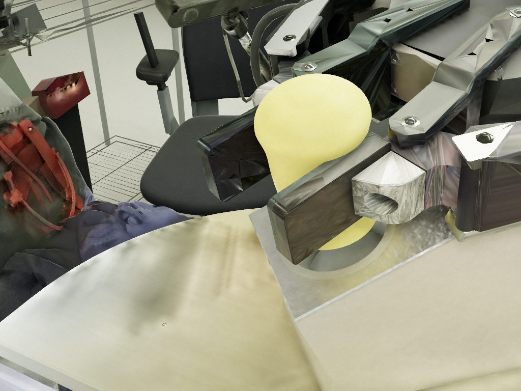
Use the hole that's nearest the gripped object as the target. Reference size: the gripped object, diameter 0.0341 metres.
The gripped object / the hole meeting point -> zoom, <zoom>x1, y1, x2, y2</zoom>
<zoom>150, 71, 470, 391</zoom>
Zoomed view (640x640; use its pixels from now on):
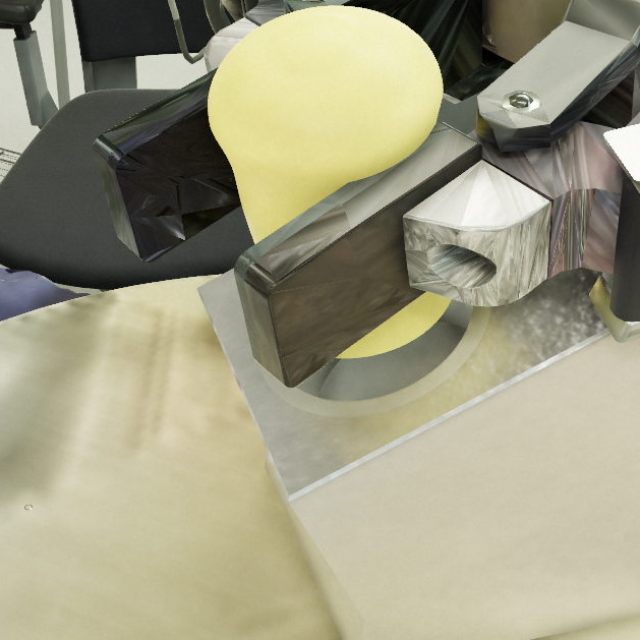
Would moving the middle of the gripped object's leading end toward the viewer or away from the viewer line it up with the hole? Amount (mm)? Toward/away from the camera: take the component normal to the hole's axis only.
0 mm
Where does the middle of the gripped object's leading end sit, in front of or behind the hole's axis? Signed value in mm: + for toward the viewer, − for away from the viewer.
0
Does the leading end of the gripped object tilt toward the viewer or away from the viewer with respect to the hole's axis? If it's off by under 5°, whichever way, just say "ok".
away
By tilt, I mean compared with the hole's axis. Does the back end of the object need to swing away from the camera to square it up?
Yes
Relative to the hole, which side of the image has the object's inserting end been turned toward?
Left
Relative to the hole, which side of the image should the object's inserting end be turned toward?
Right
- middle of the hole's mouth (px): (370, 317)
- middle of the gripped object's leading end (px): (351, 277)
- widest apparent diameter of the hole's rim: 209 px
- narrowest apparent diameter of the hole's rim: 146 px
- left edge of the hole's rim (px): (276, 361)
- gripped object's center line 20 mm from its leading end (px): (338, 190)
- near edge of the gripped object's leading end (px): (385, 354)
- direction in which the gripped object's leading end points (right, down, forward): [0.18, 0.68, 0.71]
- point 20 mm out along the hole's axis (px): (330, 235)
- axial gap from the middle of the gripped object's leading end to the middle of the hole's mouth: 9 mm
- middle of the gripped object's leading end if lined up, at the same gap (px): (352, 279)
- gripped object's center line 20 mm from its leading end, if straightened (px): (309, 190)
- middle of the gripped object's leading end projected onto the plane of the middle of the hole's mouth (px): (369, 315)
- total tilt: 13°
